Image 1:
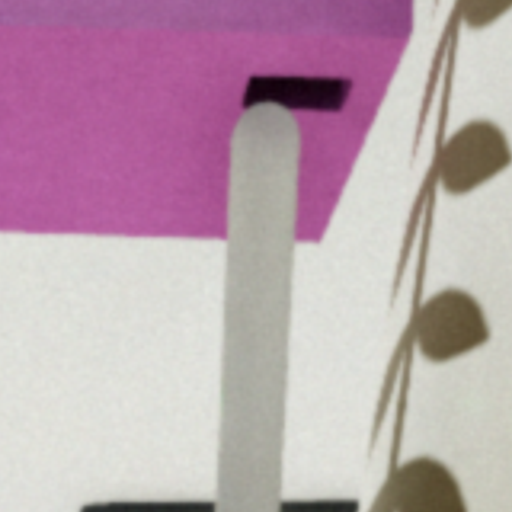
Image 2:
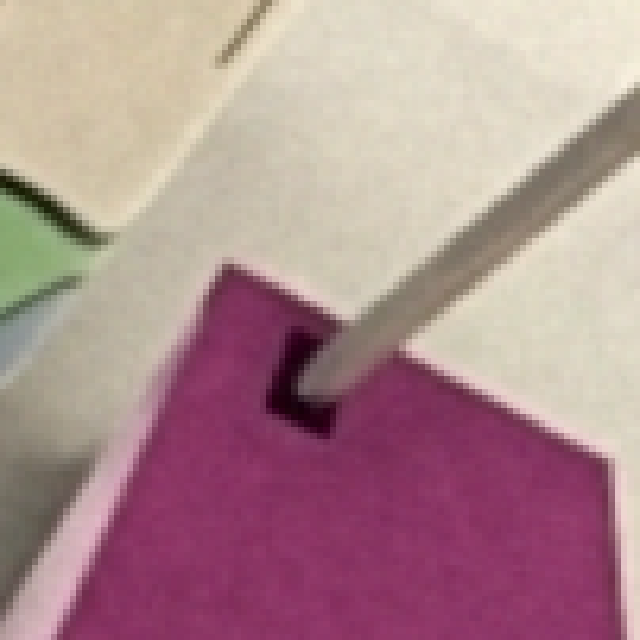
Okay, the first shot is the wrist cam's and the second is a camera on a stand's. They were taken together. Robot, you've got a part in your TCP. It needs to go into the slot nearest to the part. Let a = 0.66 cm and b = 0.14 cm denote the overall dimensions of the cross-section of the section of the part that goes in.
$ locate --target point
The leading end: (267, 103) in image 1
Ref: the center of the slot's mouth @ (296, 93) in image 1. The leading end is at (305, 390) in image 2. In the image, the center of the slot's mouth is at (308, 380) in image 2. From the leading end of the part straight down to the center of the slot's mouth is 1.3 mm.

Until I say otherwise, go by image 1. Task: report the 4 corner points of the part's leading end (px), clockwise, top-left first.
(240, 100), (297, 101), (293, 107), (237, 105)
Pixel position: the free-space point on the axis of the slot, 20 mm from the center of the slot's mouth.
(290, 297)
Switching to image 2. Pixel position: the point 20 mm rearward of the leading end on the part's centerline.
(530, 206)
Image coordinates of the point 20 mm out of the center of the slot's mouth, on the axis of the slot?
(463, 161)
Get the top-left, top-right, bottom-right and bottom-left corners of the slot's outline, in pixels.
(290, 323), (350, 354), (328, 442), (262, 409)
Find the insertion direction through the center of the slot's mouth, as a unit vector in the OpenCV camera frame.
[-0.55, 0.72, 0.42]
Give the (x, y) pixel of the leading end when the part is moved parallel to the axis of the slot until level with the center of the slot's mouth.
(296, 403)
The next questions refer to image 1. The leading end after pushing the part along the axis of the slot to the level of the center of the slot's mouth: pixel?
(267, 90)
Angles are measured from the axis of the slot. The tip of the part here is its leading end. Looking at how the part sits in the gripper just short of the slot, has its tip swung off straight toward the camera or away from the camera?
Its tip has swung 14° toward the camera.
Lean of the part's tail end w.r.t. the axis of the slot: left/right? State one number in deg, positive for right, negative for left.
-1
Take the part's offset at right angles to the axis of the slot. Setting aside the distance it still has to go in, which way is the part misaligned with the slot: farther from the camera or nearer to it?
Nearer
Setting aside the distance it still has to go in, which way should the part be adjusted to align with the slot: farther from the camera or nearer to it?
Farther
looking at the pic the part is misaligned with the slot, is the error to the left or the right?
to the left
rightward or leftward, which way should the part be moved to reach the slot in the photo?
rightward
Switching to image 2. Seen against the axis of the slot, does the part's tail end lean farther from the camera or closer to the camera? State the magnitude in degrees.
farther, 4°
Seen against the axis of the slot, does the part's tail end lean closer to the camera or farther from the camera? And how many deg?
farther, 4°
